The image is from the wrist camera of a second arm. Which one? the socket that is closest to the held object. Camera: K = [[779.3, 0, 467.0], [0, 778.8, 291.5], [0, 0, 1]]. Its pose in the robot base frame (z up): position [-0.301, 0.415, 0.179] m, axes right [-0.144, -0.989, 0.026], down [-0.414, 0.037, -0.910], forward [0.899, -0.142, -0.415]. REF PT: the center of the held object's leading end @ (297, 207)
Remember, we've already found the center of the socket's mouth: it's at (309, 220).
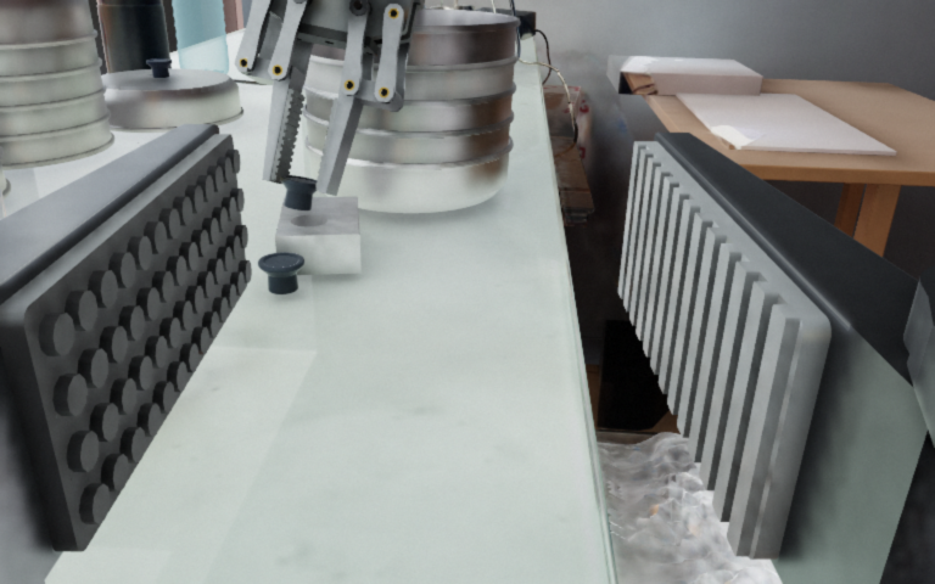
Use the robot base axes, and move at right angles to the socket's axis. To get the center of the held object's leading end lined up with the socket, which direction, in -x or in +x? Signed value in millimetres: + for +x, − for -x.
-9
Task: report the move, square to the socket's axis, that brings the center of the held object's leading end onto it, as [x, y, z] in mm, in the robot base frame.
[-8.7, -6.9, 0.0]
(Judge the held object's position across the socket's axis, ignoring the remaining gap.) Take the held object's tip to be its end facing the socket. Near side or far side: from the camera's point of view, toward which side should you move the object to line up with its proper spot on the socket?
Near side
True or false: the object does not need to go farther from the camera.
True
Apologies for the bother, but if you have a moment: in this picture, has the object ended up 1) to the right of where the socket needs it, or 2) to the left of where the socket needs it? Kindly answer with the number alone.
2
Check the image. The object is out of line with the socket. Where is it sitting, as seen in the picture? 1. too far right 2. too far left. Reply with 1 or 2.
2
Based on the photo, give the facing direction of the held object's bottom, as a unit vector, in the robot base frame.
[-0.14, 0.20, -0.97]
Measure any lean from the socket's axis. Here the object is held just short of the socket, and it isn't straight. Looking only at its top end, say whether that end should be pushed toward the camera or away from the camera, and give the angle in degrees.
Toward the camera, 7.6°
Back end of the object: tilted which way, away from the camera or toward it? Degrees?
Away from the camera, 7.6°
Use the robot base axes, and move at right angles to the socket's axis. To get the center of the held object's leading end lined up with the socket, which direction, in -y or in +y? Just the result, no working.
-y
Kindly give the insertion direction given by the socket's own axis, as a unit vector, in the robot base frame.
[0.00, 0.00, -1.00]
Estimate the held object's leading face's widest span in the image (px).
28
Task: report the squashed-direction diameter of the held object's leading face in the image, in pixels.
5
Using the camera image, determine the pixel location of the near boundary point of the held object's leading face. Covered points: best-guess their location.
(297, 210)
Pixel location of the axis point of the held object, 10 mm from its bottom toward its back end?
(299, 191)
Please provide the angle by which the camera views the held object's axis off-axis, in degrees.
79.5
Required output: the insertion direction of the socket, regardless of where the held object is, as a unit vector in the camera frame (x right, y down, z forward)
[-0.03, 0.91, 0.41]
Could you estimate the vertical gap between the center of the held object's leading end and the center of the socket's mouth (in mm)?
5
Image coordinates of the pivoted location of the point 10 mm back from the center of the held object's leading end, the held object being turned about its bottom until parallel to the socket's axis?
(296, 191)
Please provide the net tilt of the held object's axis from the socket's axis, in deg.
14.2
